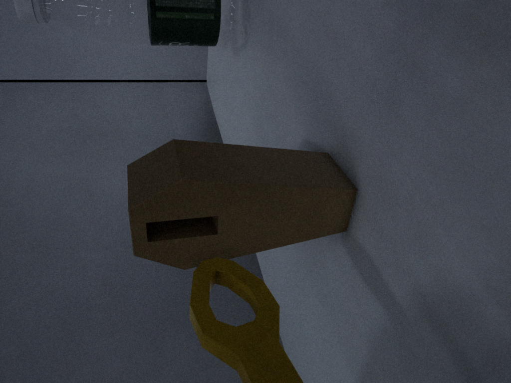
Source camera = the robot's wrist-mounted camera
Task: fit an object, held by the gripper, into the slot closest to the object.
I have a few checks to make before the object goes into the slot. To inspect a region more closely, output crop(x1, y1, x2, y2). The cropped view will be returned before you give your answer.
crop(80, 130, 310, 360)
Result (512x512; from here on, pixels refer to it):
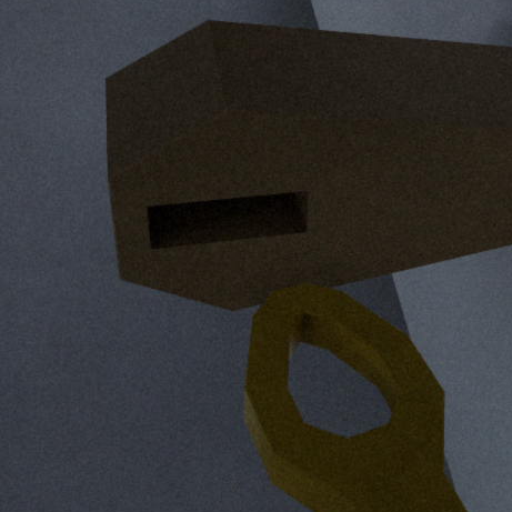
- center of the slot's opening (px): (229, 219)
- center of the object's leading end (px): (288, 302)
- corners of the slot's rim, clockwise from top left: (146, 206), (308, 190), (306, 232), (150, 249)
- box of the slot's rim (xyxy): [146, 190, 308, 249]
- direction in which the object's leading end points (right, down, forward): [-0.45, -0.57, 0.69]
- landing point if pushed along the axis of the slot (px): (265, 206)
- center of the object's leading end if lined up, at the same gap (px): (248, 318)
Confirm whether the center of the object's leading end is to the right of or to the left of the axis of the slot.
right
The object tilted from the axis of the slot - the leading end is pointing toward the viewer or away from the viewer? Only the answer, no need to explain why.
toward
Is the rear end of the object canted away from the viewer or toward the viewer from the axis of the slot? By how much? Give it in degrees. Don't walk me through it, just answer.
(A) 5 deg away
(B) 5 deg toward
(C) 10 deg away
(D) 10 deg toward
A
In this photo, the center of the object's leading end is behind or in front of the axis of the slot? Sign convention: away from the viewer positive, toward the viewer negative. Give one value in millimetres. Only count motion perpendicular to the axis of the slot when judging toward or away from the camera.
-1
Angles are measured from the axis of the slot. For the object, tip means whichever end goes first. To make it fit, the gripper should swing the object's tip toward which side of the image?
Right
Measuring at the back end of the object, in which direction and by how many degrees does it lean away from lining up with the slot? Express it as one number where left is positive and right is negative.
-12°
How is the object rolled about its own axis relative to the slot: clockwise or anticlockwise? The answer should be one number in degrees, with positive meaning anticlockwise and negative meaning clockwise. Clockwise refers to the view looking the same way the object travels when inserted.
-1
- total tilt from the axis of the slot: 13 deg
